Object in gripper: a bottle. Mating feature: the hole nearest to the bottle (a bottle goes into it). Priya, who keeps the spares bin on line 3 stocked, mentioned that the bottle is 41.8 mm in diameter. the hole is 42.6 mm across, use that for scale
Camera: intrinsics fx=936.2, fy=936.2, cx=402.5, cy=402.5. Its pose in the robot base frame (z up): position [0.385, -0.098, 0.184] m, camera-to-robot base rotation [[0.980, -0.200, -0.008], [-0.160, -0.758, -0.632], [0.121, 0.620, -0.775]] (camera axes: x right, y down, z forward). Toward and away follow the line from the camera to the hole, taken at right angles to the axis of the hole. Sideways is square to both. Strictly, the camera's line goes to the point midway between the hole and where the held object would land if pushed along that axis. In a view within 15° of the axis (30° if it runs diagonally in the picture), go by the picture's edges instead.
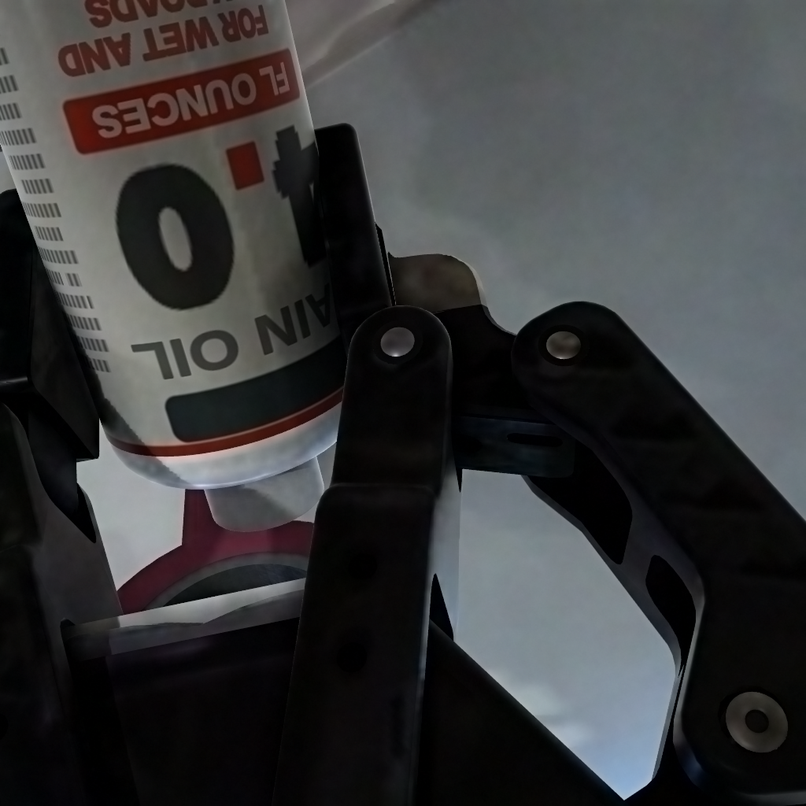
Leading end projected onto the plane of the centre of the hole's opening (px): x=306, y=605
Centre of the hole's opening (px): x=237, y=656
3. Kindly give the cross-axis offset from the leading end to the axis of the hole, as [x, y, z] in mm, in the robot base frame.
[-12.9, 0.0, 8.3]
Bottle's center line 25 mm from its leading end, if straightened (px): x=227, y=385
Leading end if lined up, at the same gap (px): x=190, y=553
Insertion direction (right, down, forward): [0.16, 0.76, 0.63]
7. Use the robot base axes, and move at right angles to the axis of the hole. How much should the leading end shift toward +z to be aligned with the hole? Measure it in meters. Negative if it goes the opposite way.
0.0083
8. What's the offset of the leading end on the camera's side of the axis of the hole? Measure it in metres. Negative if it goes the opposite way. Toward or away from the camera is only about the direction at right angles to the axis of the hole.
-0.0043
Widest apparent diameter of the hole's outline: 249 px
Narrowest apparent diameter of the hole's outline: 187 px
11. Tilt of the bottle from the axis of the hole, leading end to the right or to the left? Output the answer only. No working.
Left
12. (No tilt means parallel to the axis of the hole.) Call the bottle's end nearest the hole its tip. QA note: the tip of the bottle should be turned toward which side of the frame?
Right
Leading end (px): x=268, y=501
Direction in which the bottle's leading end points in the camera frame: [0.19, 0.89, 0.40]
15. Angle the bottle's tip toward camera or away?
away
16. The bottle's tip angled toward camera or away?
toward
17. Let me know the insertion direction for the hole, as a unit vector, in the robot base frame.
[0.00, -1.00, 0.00]
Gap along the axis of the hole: 0.0281 m
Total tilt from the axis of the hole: 15°
